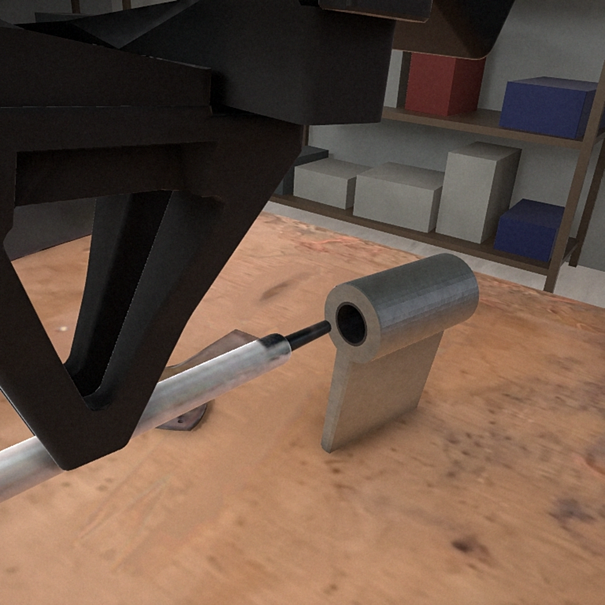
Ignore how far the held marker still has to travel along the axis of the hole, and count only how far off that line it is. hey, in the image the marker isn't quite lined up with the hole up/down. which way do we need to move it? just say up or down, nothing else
down
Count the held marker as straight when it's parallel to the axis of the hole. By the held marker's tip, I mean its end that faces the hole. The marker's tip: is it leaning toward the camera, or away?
away
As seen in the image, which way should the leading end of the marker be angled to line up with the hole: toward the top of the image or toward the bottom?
bottom
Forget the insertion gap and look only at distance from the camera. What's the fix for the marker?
Move it toward the camera.
